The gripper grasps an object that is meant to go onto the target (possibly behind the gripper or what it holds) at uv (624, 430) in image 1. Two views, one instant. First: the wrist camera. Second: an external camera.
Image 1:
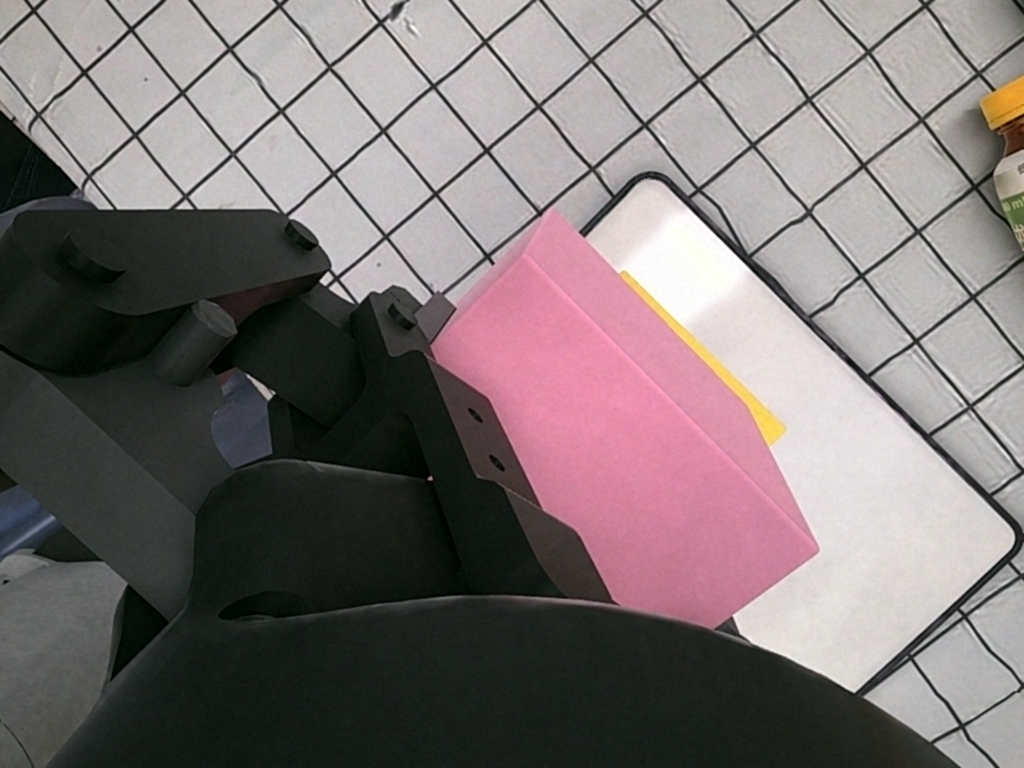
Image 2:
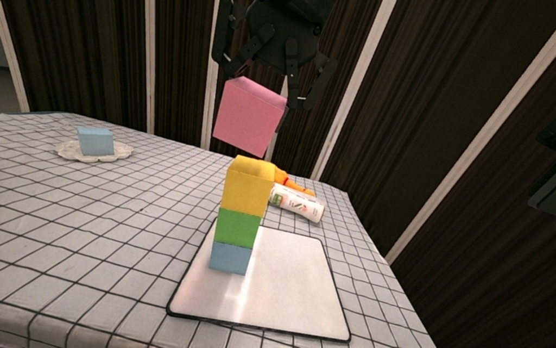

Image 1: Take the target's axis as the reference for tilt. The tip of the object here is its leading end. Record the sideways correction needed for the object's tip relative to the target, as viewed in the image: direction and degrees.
Left, 2°

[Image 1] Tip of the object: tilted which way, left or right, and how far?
2° to the right

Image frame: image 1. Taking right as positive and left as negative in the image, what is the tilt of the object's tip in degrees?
2°

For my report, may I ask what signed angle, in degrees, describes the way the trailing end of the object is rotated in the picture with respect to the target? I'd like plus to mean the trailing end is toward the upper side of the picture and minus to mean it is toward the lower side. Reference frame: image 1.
-15°

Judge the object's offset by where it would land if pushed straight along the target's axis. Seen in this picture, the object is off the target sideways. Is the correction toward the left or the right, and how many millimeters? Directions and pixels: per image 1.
Toward the right, 21 mm

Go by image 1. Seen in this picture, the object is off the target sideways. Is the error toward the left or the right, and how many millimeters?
Toward the left, 21 mm

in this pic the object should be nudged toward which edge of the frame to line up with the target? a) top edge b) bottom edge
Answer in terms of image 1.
b

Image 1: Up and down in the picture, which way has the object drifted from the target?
Up
